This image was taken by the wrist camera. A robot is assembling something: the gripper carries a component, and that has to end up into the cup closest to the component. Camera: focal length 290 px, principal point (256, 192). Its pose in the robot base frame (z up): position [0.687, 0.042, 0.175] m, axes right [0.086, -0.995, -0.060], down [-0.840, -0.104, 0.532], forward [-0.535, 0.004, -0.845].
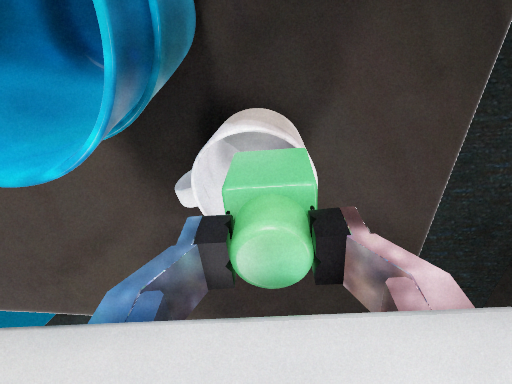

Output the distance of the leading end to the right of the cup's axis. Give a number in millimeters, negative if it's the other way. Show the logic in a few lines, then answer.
Leading end at (272, 182), cup at (252, 189)
Gap along the axis ≈ 8.2 mm
Pushed straight in, it lands at (272, 173)
Its miss has a component of 17.9 px to the right
Scale that way ≈ 2.06 px/mm
Offset = 17.9 / 2.06 = 8.7 mm
Answer: 8.7
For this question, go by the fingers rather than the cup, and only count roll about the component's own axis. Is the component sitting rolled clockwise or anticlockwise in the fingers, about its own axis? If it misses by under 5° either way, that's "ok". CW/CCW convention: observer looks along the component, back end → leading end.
ok
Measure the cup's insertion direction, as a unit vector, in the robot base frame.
[0.00, 0.00, -1.00]
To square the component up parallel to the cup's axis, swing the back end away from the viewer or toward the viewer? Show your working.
Leading end at (272, 182)
50 mm back along its center line: (271, 254)
If it were straight, that would be at (269, 264)
The difference has a component of 9.5 px toward the viewer
At about 2.39 px/mm, that's 9.5 / 2.39 = 4.0 mm
Its back end leans asin(4.0 / 50) = 5° that way, so its leading end points away from the viewer
Answer: away
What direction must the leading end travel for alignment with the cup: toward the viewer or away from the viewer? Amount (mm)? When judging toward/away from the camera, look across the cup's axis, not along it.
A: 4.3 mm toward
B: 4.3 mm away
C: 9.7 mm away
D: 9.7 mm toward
C
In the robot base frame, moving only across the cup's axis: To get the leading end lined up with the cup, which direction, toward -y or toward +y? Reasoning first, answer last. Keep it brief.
Move to the right ≈ -8.7 mm, along [0.03, -1.00, 0.00]
Move away from the viewer ≈ 9.7 mm, along [-1.00, -0.03, 0.00]
y: -8.7 × -1.0 + 9.7 × -0.03 = 8.4 mm
Answer: +y
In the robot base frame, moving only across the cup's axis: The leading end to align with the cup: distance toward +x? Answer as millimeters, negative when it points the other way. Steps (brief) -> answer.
Move to the right ≈ -8.7 mm, along [0.03, -1.00, 0.00]
Move away from the viewer ≈ 9.7 mm, along [-1.00, -0.03, 0.00]
x: -8.7 × 0.03 + 9.7 × -1.0 = -10.0 mm
Answer: -10.0
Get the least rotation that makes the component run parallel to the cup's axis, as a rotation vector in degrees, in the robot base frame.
[0, -5, 0]
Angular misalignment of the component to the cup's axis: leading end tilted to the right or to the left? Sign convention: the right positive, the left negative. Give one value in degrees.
0
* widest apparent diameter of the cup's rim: 119 px
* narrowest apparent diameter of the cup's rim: 103 px
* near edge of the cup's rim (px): (256, 131)
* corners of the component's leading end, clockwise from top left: (233, 151), (306, 146), (307, 210), (241, 213)
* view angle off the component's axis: 26°
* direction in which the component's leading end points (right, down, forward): [0.05, -0.46, 0.88]
